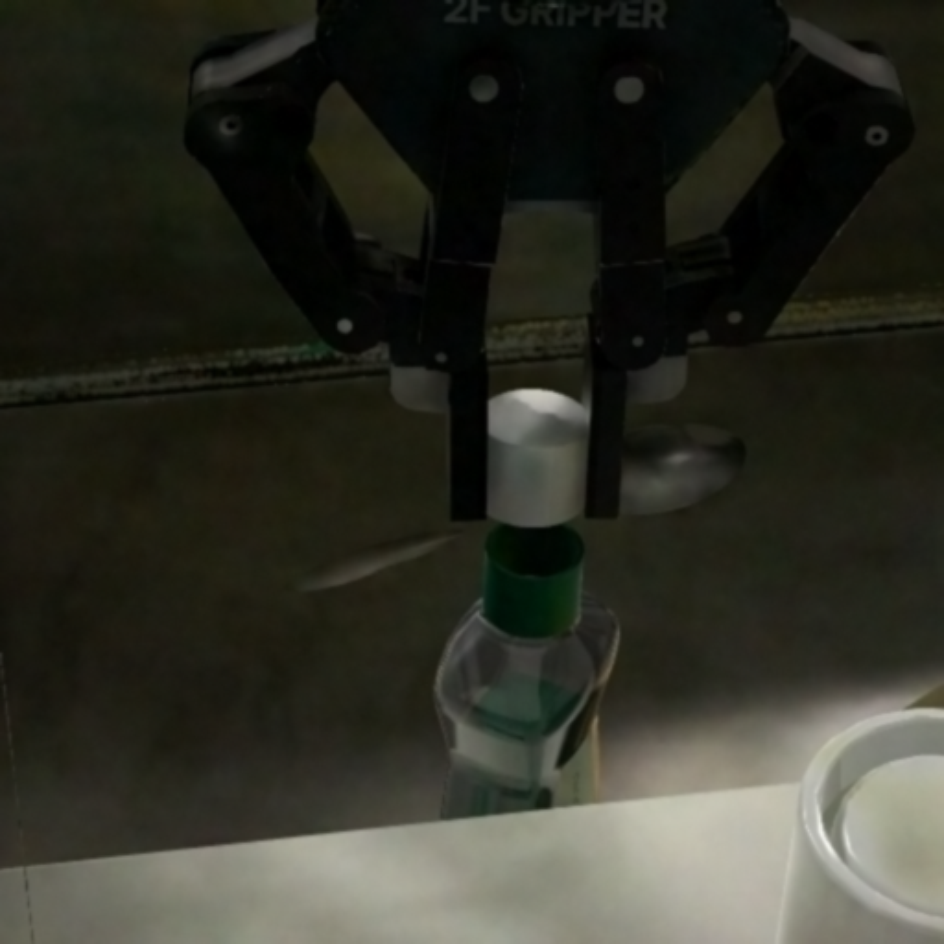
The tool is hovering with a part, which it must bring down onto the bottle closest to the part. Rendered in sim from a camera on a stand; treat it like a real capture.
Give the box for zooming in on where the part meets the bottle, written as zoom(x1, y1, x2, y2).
zoom(380, 420, 680, 720)
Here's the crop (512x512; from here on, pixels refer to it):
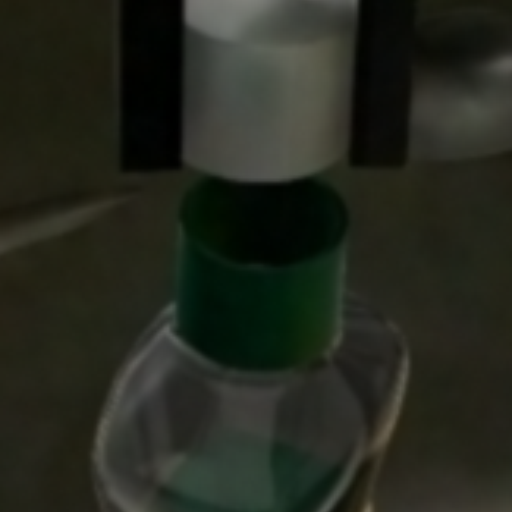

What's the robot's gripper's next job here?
Swing the part's upper end 6 degrees towards the camera, pivoting on its leading end. Shift the part 1.5 mm right and 1.8 mm towards the camera. Then guide it straight on.

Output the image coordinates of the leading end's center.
(256, 128)

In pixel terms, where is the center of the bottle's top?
(263, 216)

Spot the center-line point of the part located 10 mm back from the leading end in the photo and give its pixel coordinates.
(260, 57)

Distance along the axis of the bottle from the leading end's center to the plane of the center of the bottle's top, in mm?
12.2 mm

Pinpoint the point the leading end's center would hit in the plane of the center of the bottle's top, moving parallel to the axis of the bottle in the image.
(251, 205)

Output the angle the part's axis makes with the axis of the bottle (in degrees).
6
